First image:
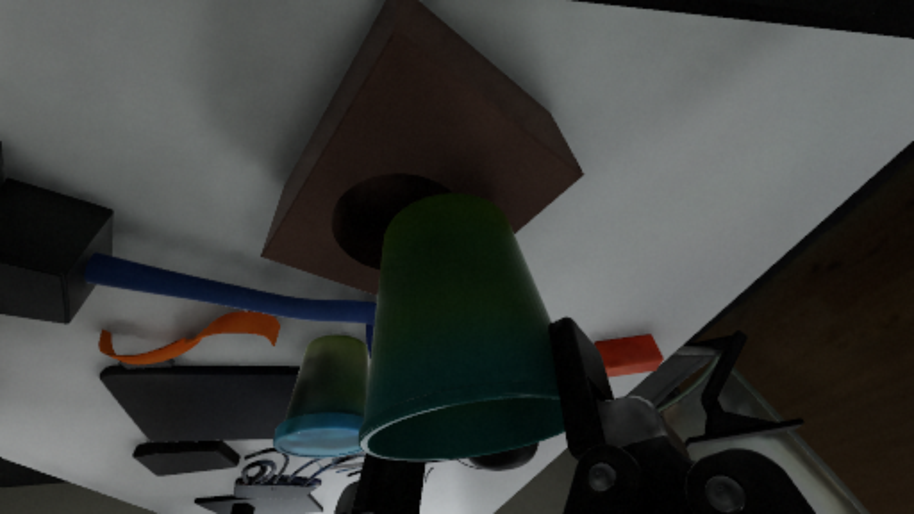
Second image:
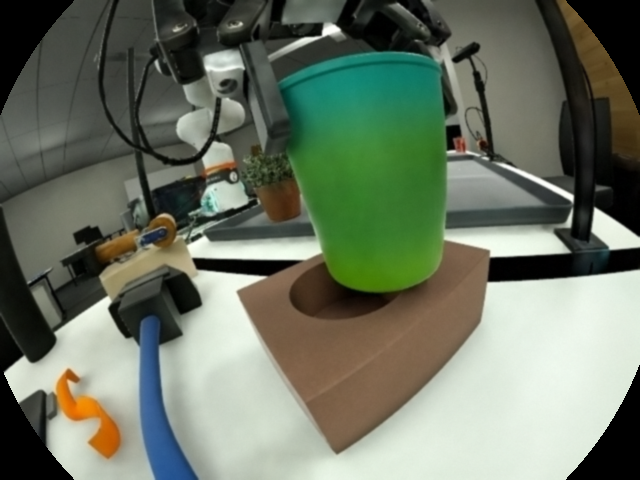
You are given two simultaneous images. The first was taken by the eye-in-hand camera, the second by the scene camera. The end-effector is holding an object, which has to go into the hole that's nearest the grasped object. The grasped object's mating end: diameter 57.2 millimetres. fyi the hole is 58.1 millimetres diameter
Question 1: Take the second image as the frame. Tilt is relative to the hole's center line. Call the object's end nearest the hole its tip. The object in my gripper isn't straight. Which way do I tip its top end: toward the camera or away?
Away from the camera.

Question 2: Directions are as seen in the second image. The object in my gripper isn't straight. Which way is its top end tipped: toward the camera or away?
Toward the camera.

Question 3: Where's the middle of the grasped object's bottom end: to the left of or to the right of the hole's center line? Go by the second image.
right

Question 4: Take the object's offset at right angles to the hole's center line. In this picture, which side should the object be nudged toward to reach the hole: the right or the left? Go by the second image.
It should be nudged toward the left.

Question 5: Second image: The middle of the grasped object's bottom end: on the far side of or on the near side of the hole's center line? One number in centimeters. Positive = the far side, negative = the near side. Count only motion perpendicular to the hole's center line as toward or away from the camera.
-0.27

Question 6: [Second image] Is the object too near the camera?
Yes
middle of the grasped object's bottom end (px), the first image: (447, 237)
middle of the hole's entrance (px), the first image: (401, 229)
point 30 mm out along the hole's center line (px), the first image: (401, 284)
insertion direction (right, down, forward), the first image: [-0.10, -0.74, 0.66]
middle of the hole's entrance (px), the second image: (346, 280)
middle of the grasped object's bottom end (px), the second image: (384, 259)
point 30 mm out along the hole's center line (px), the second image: (334, 222)
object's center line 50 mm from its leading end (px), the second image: (367, 146)
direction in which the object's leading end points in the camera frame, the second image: [0.22, 0.89, 0.39]
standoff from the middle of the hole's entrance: 0.92 cm
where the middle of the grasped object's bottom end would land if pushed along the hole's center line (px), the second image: (386, 276)
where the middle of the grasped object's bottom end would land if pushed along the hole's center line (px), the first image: (445, 222)
